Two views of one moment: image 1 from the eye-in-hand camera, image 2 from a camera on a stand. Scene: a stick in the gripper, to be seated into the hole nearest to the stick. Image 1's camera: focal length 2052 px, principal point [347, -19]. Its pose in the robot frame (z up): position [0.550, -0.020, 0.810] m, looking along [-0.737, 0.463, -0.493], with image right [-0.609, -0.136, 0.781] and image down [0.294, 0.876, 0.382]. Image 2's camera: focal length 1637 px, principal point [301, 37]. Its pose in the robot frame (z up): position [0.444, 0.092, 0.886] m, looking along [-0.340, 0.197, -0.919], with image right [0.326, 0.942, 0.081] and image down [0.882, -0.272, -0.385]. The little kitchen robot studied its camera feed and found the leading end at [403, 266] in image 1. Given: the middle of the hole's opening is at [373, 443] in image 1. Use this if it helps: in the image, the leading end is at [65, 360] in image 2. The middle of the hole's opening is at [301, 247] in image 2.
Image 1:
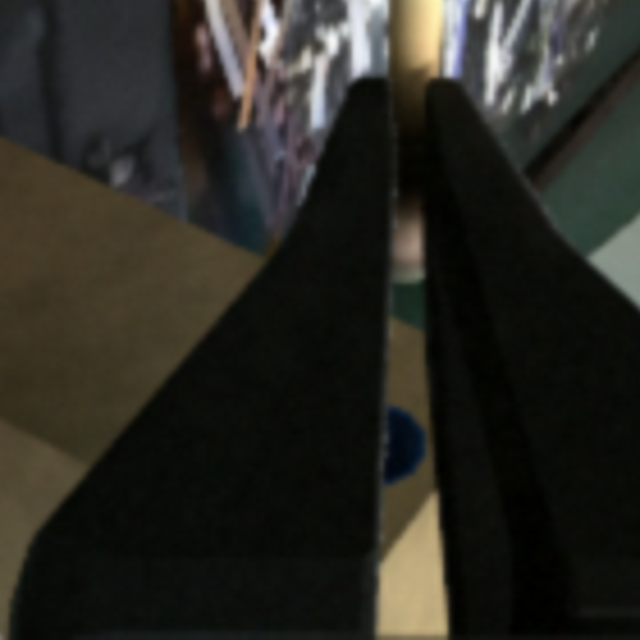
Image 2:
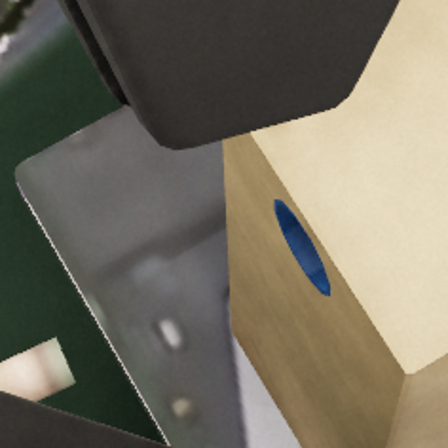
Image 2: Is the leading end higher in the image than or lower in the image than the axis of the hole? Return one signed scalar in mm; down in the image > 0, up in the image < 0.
-1.7

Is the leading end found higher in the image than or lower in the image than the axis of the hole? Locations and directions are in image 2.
higher

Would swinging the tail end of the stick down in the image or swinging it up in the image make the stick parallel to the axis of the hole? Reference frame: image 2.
down

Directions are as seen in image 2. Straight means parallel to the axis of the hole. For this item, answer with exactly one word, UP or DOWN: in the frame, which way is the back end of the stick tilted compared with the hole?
UP

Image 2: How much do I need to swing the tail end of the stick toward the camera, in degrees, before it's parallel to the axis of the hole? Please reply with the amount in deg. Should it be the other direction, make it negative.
+4

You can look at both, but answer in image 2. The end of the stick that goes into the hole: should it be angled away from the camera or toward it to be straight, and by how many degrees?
Away from the camera, 4°

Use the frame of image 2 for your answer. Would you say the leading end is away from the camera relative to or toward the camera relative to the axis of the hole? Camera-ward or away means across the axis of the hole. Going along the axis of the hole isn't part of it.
toward

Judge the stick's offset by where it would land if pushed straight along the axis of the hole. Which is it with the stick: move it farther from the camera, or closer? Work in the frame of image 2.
Move it farther from the camera, 1.9 mm.
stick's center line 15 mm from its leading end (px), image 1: [409, 138]
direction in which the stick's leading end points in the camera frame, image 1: [-0.02, 0.86, 0.52]
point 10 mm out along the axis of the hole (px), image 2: [215, 295]
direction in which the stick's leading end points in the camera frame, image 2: [0.90, -0.39, 0.18]
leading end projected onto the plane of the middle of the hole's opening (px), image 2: [297, 231]
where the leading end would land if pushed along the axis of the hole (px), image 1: [397, 446]
